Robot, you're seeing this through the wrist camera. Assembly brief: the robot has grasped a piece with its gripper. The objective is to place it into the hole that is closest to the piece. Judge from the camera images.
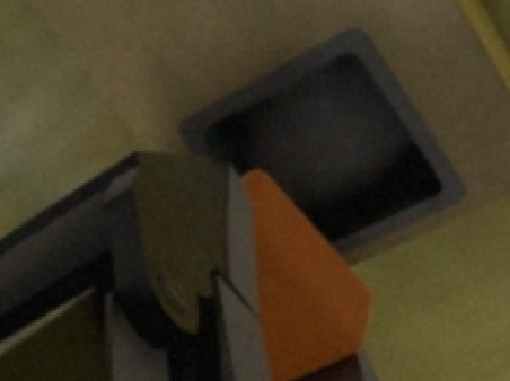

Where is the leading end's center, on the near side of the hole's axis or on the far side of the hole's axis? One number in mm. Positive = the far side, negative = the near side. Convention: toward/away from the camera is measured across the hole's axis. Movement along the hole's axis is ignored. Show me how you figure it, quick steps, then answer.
Leading end at (253, 268), hole at (322, 162)
Gap along the axis ≈ 20.2 mm
Pushed straight in, it lands at (270, 201)
Its miss has a component of 49.3 px to the far side
Scale that way ≈ 4.4 px/mm
Offset = 49.3 / 4.4 = 11.2 mm
=> 11.2
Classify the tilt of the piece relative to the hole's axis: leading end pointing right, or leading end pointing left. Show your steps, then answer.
Leading end at (253, 268)
10 mm back along its center line: (238, 305)
If it were straight, that would be at (244, 307)
The difference has a component of 6.1 px left
At about 6.18 px/mm, that's 6.1 / 6.18 = 1.0 mm
Its tail end leans asin(1.0 / 10) = 6° that way, so its leading end points right
=> right
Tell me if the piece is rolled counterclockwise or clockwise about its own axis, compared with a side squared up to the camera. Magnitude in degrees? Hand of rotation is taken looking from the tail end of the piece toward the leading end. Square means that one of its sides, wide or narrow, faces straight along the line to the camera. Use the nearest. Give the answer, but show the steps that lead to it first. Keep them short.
Across its leading end, its midline runs from (193, 204) to (309, 327)
Square to the camera, that would run from (171, 233) to (336, 302)
So it's rolled about 31° clockwise
=> clockwise, 31°
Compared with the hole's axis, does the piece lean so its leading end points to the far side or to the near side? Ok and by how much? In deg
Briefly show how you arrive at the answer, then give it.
If it were straight, the piece would be seen about 41° from end-on
It's seen about 41° from end-on
Its tail end leans 41 - 41 = 0°
=> 0°
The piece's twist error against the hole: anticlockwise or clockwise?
The twist error is anticlockwise.
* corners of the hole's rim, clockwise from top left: (197, 132), (353, 47), (447, 190), (297, 258)
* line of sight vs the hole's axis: 33°
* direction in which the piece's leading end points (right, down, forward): [0.20, -0.47, 0.86]
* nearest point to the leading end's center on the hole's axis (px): (312, 227)
